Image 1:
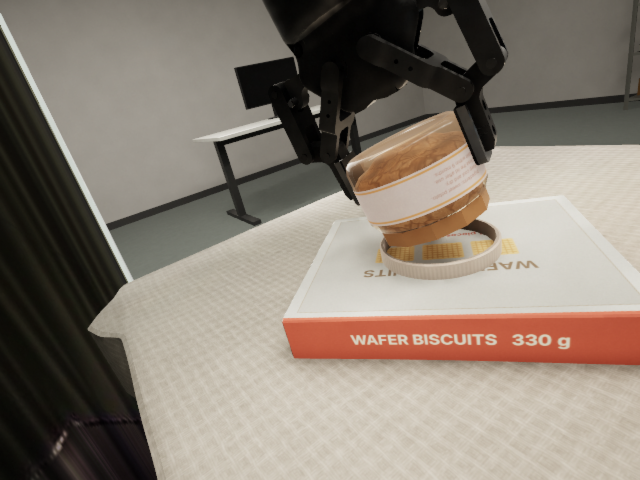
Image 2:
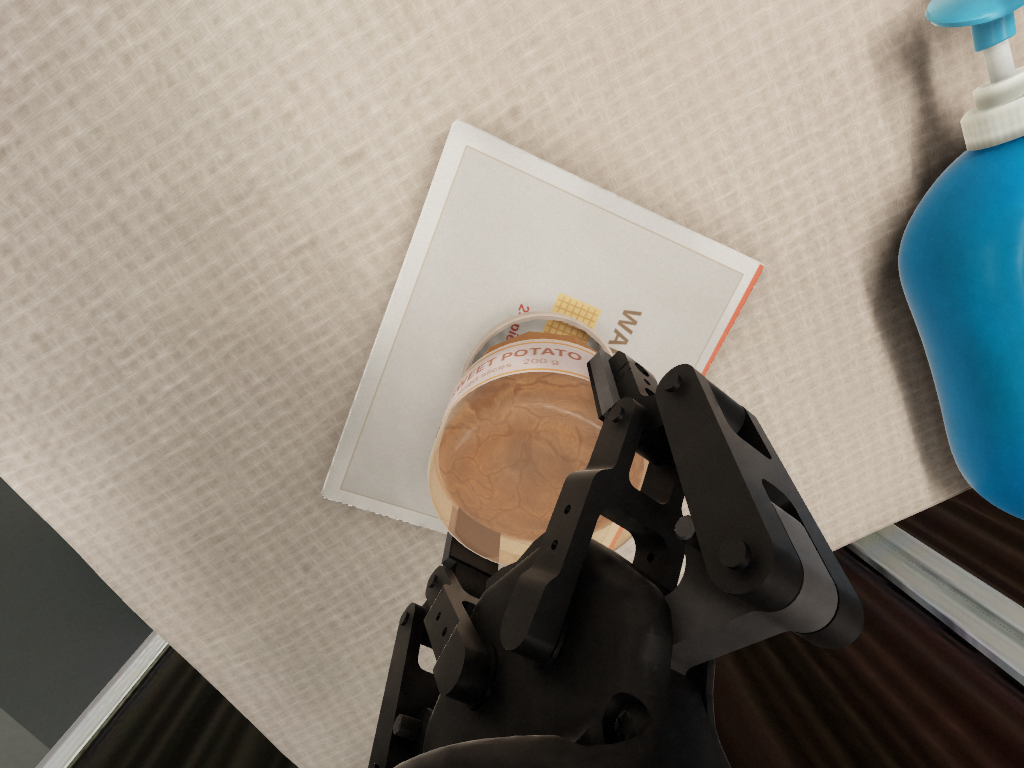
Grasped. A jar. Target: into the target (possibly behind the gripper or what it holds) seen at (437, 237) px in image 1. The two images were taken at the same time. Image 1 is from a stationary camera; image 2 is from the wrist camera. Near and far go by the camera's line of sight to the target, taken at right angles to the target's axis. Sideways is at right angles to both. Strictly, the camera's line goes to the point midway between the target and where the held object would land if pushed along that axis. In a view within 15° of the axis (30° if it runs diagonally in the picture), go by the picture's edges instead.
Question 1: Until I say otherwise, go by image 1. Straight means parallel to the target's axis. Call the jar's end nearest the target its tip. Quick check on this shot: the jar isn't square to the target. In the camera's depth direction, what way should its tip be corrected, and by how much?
Away from the camera, 3°

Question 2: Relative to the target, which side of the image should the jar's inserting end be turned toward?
Left

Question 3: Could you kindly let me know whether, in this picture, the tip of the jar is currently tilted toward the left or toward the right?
The tip is tilted toward the right.

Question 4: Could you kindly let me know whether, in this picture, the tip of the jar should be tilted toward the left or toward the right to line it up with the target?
The tip should be tilted toward the left.

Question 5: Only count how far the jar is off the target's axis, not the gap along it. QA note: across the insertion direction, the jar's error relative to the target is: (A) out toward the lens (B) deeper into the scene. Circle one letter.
B

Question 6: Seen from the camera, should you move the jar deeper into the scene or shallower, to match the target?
Shallower

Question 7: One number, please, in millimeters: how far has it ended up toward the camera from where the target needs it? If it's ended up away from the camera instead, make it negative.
-0.9 mm
